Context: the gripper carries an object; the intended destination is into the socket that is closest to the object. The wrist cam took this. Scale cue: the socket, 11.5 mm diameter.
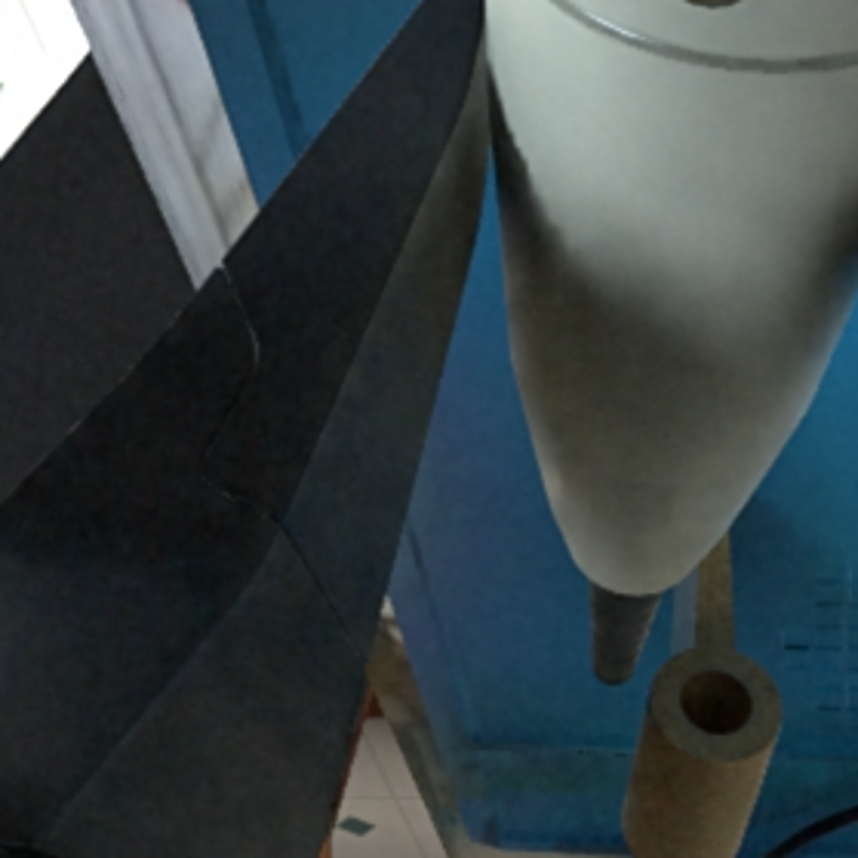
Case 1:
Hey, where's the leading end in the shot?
(613, 665)

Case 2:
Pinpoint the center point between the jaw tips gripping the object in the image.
(706, 35)

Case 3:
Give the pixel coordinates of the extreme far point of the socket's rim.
(722, 671)

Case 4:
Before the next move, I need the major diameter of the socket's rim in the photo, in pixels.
74 px

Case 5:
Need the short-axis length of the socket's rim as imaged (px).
62 px

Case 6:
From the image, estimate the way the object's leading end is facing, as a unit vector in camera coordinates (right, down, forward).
[-0.09, 0.60, 0.79]

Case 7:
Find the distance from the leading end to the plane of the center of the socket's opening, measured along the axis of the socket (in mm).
8.2 mm

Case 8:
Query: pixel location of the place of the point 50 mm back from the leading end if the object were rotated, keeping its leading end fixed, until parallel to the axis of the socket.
(656, 435)

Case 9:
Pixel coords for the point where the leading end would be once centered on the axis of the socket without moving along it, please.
(724, 671)

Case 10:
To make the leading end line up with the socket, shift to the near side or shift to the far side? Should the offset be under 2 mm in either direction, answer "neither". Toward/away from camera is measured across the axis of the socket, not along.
Far side

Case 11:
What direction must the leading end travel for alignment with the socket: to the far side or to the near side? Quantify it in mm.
Far side, 3.9 mm

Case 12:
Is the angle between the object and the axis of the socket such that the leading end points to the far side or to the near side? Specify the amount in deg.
Far side, 11°

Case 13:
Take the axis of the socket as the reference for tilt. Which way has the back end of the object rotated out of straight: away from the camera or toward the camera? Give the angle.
Toward the camera, 11°
